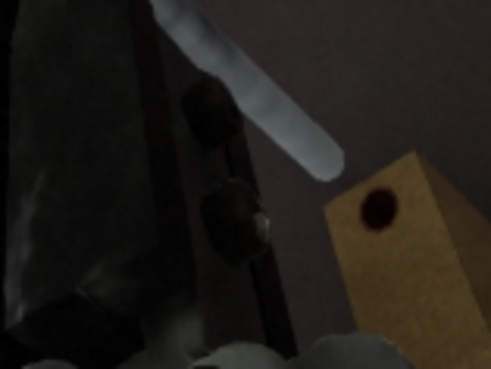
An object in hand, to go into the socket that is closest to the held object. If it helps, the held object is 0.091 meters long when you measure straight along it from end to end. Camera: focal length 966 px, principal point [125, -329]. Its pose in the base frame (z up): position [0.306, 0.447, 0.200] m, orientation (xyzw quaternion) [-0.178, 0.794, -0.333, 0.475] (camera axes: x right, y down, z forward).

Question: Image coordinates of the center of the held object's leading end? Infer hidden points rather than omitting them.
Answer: [328, 162]

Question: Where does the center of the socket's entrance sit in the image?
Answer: [378, 209]

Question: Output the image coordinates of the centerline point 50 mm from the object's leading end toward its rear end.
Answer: [170, 13]

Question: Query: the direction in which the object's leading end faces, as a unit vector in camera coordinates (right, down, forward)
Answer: [0.55, 0.67, 0.50]

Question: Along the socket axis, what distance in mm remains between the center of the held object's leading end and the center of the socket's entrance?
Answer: 20.0 mm

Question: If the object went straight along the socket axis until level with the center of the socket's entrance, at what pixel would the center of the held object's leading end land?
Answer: [394, 224]

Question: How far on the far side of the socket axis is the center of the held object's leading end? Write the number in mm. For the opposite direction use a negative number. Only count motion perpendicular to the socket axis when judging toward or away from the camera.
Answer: -4.4

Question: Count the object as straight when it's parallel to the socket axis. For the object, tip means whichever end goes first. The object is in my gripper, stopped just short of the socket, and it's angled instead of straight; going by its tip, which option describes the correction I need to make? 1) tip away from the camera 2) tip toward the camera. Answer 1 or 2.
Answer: 2

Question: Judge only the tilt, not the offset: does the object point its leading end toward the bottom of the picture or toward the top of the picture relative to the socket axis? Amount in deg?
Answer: 0.0°

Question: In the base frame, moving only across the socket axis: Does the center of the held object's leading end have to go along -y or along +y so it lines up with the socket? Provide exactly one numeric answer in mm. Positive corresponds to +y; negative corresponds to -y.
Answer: -0.8

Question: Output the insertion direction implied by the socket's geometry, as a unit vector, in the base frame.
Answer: [0.00, 0.00, -1.00]

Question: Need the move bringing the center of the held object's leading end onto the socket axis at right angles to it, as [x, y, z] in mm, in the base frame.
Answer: [4.4, -0.8, 0.0]
